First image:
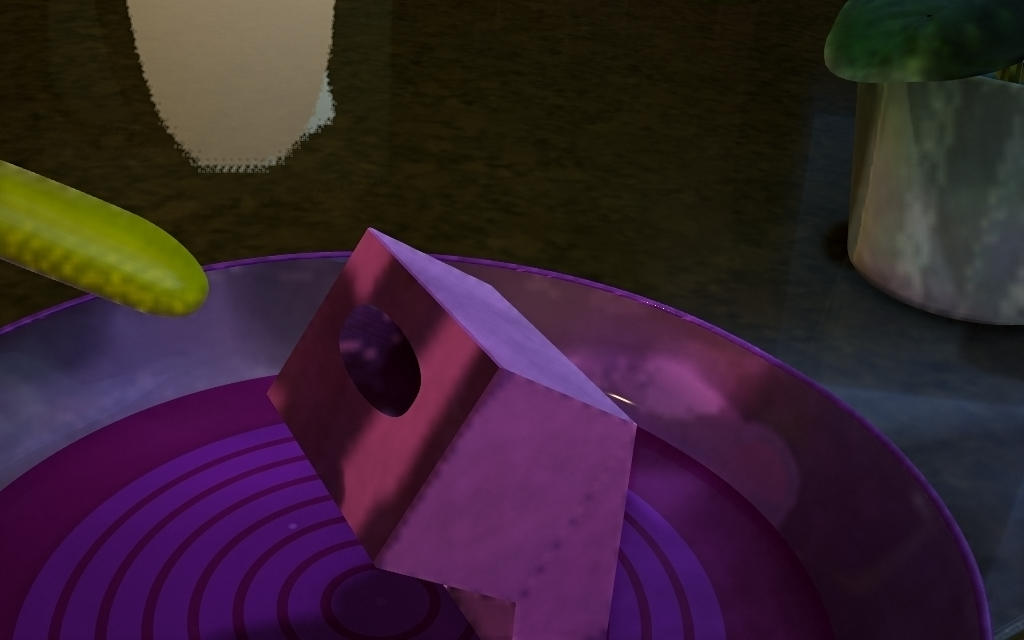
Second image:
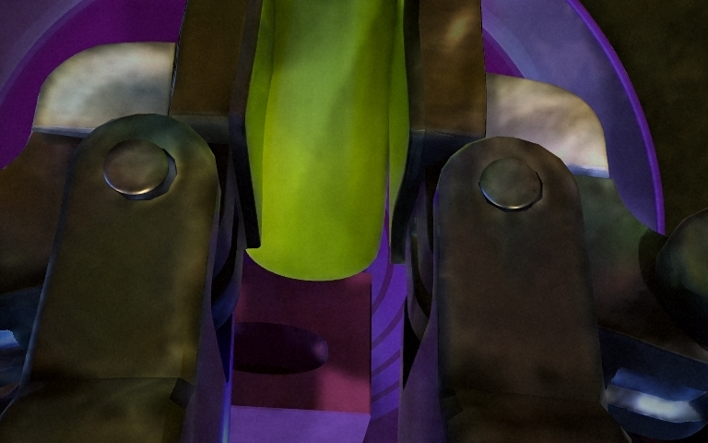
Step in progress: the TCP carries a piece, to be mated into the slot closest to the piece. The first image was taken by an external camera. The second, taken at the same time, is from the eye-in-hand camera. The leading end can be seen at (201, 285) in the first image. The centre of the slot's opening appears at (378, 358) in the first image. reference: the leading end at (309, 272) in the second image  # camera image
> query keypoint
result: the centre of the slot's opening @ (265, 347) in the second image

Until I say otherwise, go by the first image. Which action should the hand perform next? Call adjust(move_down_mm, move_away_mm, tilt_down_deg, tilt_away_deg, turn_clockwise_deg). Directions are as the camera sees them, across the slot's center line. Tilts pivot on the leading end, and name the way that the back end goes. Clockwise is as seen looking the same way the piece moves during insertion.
adjust(0.4, -7.4, 0, 0, 0)
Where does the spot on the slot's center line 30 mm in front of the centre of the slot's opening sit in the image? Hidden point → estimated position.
(202, 289)
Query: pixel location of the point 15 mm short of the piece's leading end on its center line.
(102, 247)
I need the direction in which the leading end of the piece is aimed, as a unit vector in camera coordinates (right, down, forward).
[0.70, 0.32, 0.64]
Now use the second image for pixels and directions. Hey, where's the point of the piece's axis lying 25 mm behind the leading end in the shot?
(317, 187)
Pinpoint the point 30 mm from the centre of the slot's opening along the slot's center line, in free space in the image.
(268, 269)
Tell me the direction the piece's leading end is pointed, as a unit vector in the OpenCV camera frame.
[-0.09, 0.58, 0.81]
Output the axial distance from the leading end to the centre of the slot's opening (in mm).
26.8 mm
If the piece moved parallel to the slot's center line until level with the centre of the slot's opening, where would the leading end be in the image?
(301, 341)
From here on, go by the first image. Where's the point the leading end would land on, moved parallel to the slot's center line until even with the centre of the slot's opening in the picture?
(353, 346)
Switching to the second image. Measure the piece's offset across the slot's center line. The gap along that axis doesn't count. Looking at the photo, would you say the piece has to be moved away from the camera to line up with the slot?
No
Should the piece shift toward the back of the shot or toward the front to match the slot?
Toward the front
